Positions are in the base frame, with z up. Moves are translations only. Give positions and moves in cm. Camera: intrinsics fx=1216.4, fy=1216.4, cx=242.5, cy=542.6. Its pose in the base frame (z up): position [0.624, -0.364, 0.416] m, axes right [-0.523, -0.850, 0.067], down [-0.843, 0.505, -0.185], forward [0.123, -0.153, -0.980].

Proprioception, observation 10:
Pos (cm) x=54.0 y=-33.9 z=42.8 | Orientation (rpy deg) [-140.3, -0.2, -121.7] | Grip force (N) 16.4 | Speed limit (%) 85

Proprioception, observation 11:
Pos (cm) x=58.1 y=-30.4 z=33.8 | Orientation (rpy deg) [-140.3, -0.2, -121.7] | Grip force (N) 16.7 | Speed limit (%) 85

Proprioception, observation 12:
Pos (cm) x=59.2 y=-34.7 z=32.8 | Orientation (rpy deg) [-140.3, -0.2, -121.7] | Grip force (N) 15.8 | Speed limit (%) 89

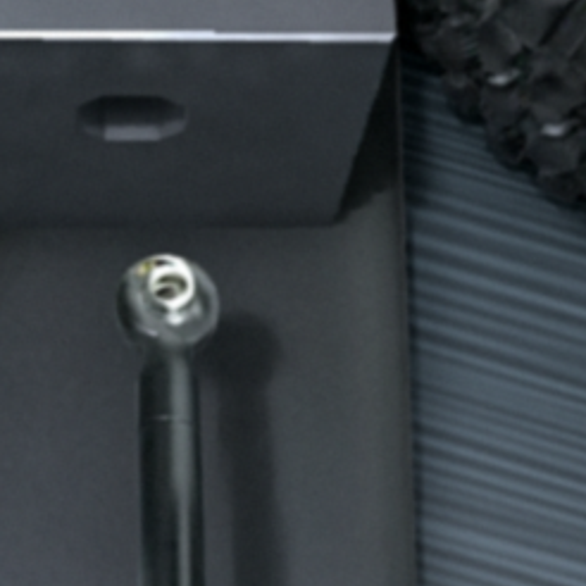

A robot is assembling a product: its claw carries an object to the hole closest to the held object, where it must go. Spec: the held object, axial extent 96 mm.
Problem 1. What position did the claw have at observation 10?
x=54.0 y=-33.9 z=42.8

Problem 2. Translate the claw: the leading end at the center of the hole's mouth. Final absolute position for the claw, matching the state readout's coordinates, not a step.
x=60.9 y=-35.3 z=32.3
